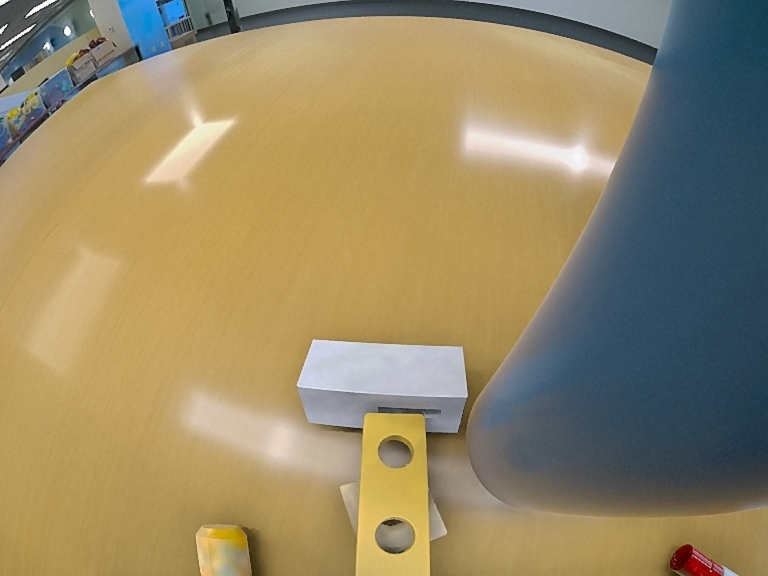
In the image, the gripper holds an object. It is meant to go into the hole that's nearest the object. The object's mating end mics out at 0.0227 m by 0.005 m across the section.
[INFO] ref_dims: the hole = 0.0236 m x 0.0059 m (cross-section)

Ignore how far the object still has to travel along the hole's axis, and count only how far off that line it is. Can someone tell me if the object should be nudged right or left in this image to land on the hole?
It should be nudged right.

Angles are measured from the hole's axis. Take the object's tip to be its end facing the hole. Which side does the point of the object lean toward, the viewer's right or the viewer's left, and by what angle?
The viewer's left, 3.6°

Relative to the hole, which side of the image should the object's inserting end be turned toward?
Right

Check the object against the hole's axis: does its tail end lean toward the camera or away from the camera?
away

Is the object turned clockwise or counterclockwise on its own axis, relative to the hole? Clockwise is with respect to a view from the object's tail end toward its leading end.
clockwise

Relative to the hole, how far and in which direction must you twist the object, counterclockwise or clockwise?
Twist it 7.2° counterclockwise.

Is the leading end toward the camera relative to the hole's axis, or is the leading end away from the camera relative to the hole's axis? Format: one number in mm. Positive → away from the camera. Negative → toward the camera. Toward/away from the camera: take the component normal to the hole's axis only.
-0.2

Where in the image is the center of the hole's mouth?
(409, 412)

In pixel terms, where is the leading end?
(394, 415)

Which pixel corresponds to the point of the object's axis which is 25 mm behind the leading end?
(393, 478)

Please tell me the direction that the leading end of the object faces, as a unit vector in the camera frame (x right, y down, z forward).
[0.03, -0.67, 0.74]

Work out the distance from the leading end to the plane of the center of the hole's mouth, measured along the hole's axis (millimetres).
1.5

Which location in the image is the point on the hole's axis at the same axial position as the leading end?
(409, 416)

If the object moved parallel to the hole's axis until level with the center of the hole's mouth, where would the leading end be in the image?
(395, 411)
